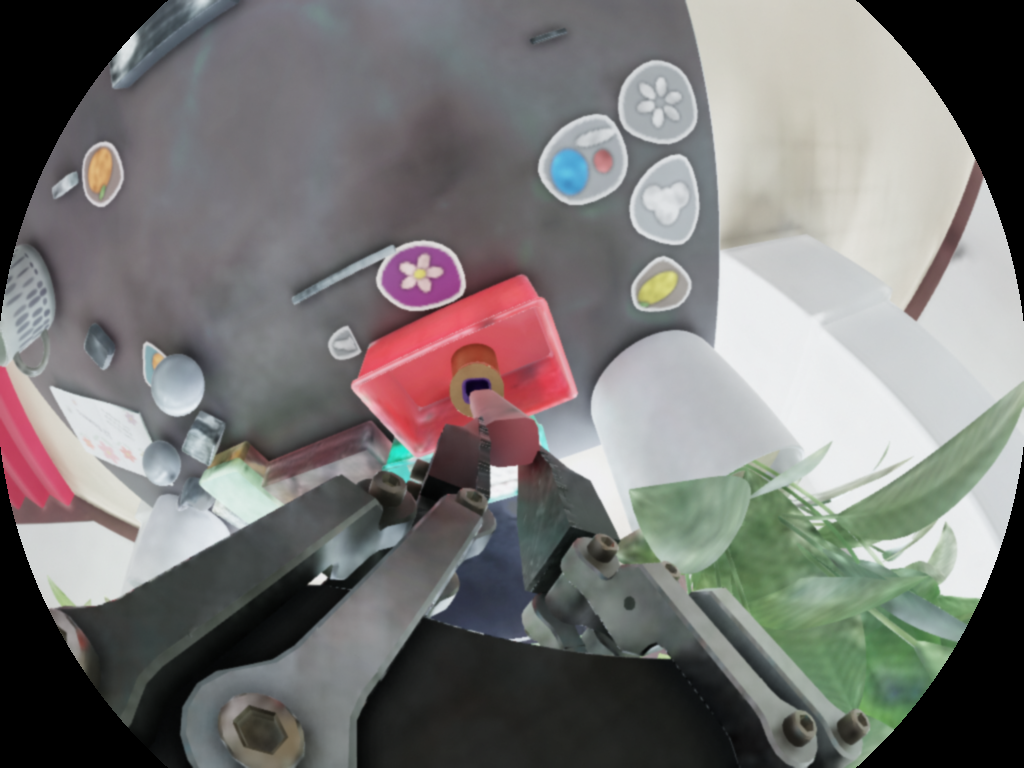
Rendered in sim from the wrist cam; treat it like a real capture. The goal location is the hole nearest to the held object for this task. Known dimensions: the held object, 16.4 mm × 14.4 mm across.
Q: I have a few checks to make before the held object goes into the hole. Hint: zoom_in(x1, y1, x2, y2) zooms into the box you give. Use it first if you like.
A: zoom_in(420, 360, 520, 460)
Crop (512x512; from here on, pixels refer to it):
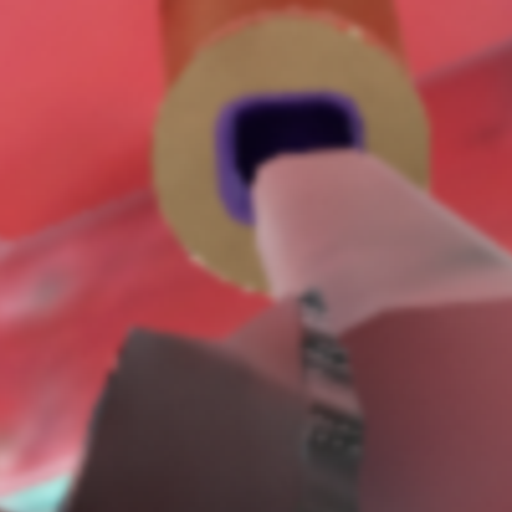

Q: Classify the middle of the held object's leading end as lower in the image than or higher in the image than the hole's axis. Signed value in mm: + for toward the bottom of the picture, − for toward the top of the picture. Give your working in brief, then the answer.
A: Leading end at (320, 210), hole at (290, 158)
Gap along the axis ≈ 19.9 mm
Pushed straight in, it lands at (320, 186)
Its miss has a component of 28.3 px toward the bottom of the picture
Scale that way ≈ 7.39 px/mm
Offset = 28.3 / 7.39 = 3.8 mm
Final answer: 3.8

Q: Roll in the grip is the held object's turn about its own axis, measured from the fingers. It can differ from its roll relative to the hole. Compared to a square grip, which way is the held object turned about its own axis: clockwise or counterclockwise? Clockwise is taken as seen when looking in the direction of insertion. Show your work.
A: Across its leading end, its midline runs from (254, 215) to (386, 204)
Square in the fingers, that would run from (259, 184) to (381, 235)
So it's rolled about 28° counterclockwise
Final answer: counterclockwise

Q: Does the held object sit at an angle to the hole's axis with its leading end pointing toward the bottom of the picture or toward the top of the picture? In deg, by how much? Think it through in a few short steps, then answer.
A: Leading end at (320, 210)
50 mm back along its center line: (358, 263)
If it were straight, that would be at (320, 292)
The difference has a component of 28.2 px toward the top of the picture
At about 10.18 px/mm, that's 28.2 / 10.18 = 2.8 mm
Its back end leans asin(2.8 / 50) = 3° that way, so its leading end points toward the bottom of the picture
Final answer: 3 deg down
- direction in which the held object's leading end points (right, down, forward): [-0.15, -0.05, 0.99]
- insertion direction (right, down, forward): [-0.08, -0.11, 0.99]
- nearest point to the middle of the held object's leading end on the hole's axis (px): (288, 179)
